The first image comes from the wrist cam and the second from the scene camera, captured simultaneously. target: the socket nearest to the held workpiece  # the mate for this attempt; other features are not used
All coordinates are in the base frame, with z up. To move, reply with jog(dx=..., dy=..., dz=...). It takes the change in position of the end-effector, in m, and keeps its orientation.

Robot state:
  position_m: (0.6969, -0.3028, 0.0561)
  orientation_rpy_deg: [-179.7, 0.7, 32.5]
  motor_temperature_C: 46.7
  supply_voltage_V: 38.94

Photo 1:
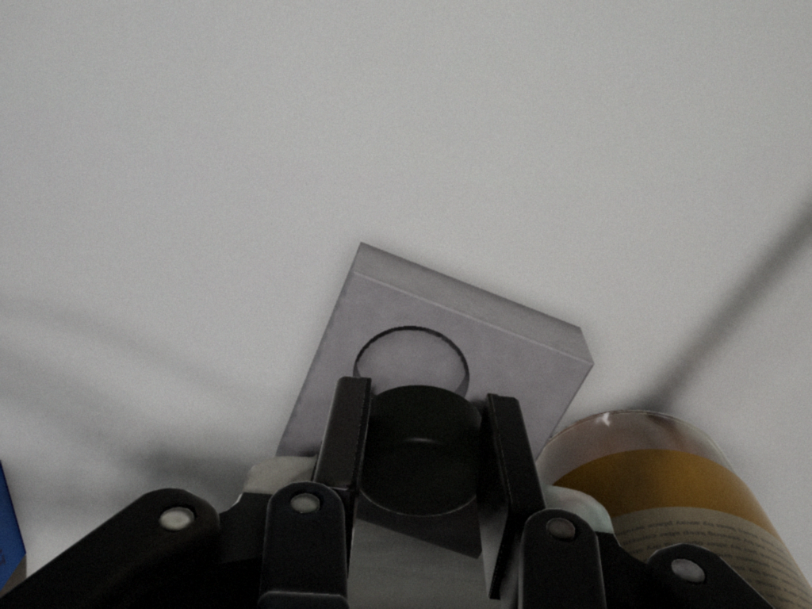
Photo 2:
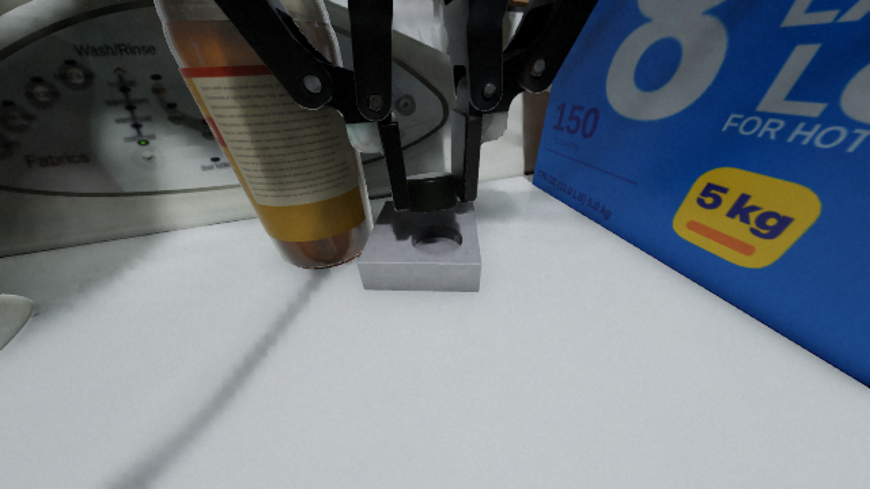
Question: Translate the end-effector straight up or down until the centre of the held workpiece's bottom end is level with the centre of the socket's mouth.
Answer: jog(dx=0.0000, dy=0.0000, dz=-0.0221)

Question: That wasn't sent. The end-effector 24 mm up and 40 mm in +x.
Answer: jog(dx=0.0400, dy=0.0000, dz=0.0240)
